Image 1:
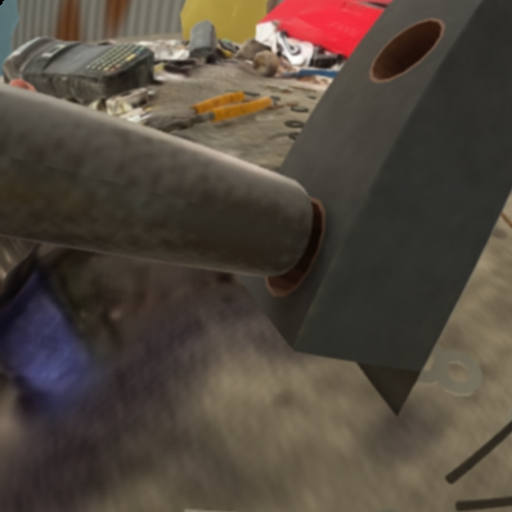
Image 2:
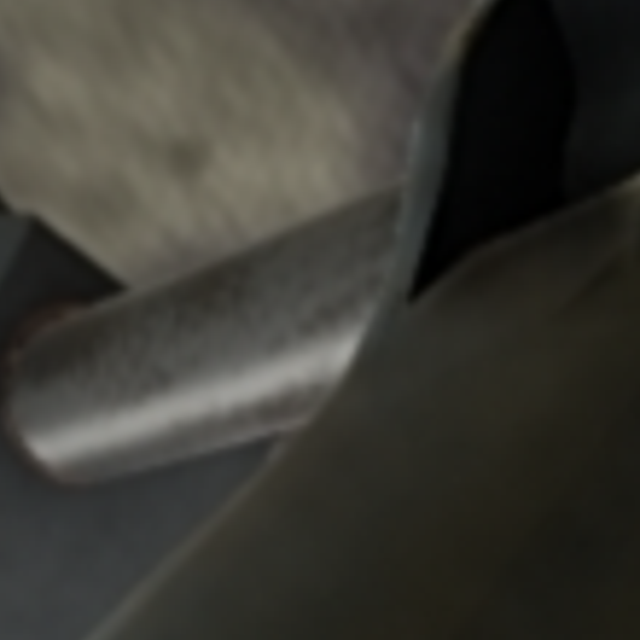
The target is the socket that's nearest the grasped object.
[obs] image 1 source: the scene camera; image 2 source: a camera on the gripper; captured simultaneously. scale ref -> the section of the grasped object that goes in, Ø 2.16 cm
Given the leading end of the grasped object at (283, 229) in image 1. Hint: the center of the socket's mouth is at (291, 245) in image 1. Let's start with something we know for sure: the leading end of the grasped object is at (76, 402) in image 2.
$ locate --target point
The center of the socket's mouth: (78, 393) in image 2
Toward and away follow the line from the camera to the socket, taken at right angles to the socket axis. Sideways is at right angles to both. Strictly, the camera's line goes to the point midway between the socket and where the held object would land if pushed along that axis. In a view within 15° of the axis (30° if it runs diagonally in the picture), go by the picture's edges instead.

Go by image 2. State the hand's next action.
Swing the grasped object's back end 11.4° down in the image and 5.1° away from the camera, pivoting on its leading end. Move the grasped object 1.3 mm up in the image and 3.5 mm away from the camera. Then slide it straight in.
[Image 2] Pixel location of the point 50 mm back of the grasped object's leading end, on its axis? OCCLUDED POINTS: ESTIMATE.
(282, 331)
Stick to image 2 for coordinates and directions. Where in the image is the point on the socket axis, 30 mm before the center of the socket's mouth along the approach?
(212, 401)
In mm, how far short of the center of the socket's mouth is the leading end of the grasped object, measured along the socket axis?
4.9 mm
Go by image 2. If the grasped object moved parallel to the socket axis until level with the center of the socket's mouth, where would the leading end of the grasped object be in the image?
(55, 401)
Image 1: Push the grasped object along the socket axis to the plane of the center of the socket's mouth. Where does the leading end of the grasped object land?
(301, 237)
